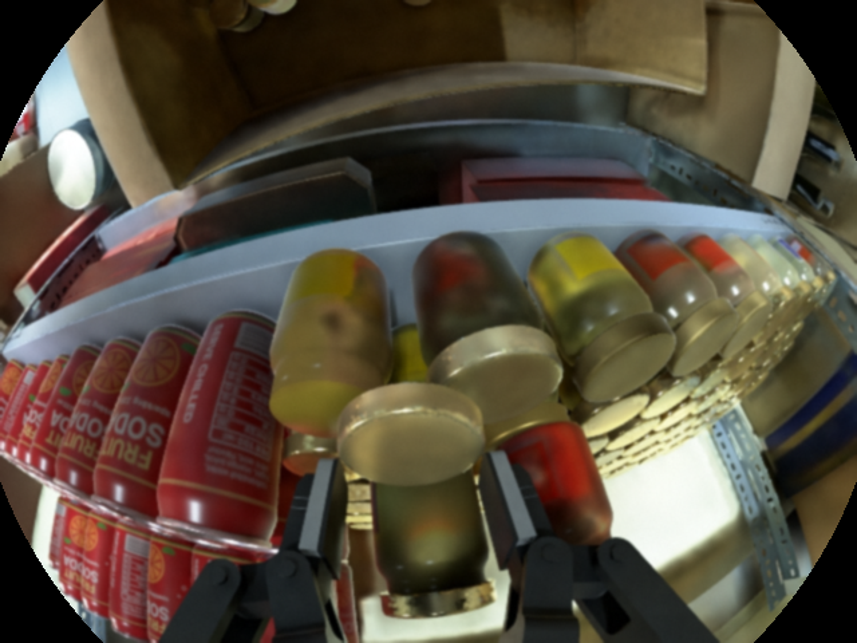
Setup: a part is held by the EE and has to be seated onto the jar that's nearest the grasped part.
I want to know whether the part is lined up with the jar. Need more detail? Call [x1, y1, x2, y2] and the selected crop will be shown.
[200, 160, 620, 580]
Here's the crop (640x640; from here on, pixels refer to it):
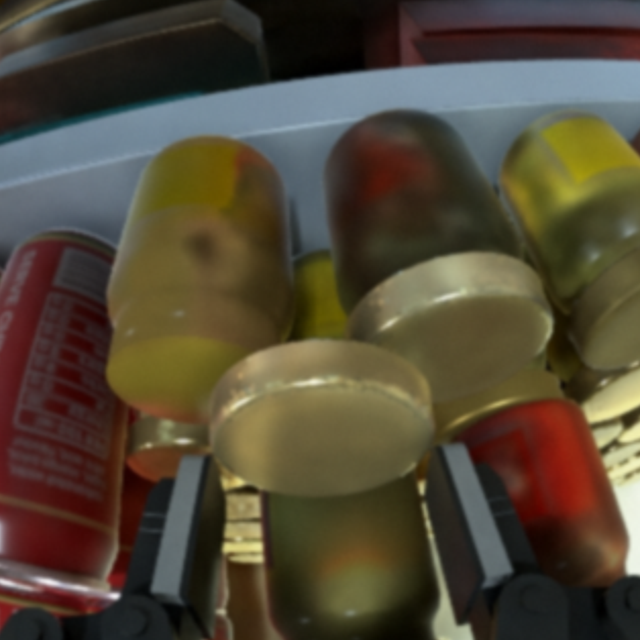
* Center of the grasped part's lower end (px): (321, 413)
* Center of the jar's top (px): (195, 387)
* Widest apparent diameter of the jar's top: 180 px
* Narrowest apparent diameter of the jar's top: 87 px
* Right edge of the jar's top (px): (286, 387)
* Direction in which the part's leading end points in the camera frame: [-0.08, -0.57, 0.81]
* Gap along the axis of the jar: 7.8 mm

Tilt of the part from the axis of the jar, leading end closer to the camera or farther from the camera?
Farther

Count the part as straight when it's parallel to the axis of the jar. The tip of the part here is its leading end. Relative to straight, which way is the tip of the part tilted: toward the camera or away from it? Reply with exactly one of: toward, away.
away
